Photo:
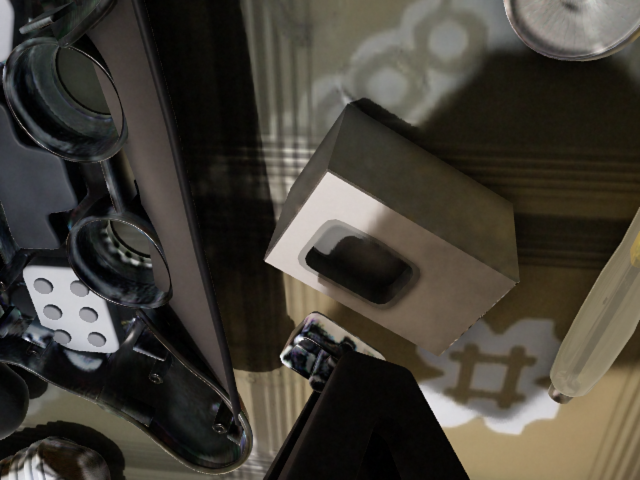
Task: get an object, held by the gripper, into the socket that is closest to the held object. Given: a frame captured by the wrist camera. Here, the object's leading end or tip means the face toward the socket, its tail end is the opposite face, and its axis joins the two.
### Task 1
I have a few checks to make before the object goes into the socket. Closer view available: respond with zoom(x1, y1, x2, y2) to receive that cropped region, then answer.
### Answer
zoom(210, 120, 490, 400)
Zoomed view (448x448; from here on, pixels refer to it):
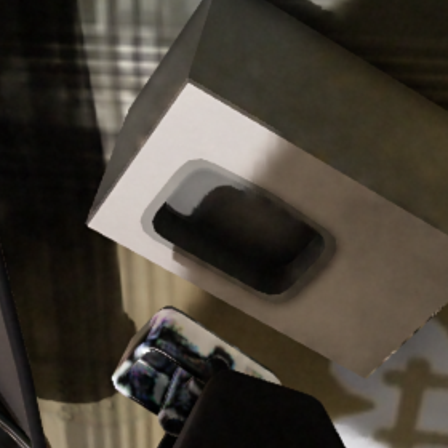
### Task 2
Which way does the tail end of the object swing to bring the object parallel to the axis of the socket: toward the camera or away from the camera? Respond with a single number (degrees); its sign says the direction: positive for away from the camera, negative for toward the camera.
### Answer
0
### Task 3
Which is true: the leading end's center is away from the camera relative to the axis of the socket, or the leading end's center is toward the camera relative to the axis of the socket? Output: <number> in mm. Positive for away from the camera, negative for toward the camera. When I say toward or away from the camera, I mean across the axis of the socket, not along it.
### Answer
+7
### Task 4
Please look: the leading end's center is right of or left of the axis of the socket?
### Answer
left
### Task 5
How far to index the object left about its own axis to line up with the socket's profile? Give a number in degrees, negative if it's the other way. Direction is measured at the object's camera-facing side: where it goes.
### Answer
0
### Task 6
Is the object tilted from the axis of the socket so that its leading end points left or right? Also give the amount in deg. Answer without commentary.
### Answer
right, 7°
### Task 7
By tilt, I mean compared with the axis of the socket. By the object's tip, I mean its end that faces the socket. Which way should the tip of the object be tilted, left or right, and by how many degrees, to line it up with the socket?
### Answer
Left, 7 degrees
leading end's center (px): (206, 362)
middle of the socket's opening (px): (239, 232)
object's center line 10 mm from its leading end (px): (185, 419)
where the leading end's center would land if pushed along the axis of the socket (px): (225, 268)
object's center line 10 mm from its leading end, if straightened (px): (194, 421)
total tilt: 7°
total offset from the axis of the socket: 7 mm
